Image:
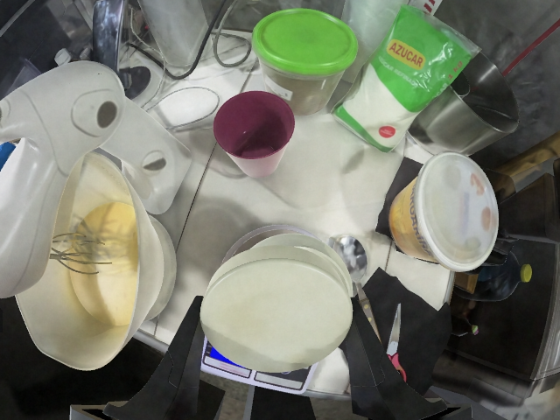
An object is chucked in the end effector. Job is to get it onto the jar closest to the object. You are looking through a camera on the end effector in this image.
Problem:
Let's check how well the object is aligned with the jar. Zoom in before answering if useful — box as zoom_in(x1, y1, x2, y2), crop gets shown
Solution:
zoom_in(200, 180, 440, 420)
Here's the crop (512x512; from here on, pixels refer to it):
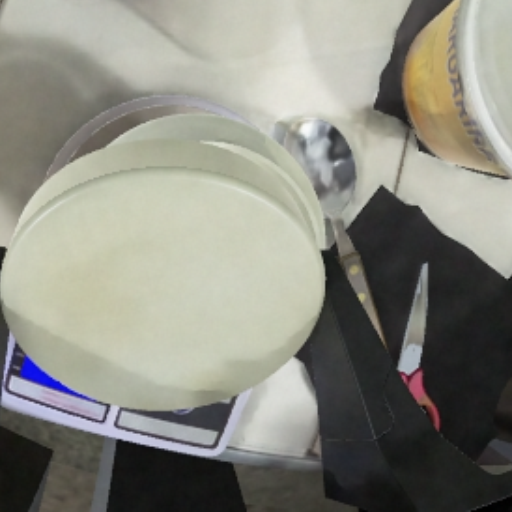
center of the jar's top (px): (204, 262)
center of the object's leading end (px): (162, 276)
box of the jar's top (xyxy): [82, 140, 321, 375]
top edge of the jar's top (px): (204, 140)
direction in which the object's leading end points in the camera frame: [-0.04, -0.26, 0.96]
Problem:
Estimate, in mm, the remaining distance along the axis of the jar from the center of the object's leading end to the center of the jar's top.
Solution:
Hard to tell from nearly end-on: probably 12 to 28 mm. A side view would help.
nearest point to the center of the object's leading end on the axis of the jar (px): (211, 274)
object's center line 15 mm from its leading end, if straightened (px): (163, 288)
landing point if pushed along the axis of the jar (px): (161, 264)
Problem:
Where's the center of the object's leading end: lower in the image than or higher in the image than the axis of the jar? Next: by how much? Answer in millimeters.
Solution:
lower, 0.4 mm
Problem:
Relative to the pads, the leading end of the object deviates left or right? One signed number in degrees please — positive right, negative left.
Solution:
0
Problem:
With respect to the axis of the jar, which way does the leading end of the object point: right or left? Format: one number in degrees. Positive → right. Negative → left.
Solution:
-1
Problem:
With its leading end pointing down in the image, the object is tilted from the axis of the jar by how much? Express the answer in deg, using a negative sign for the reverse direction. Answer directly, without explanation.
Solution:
-27
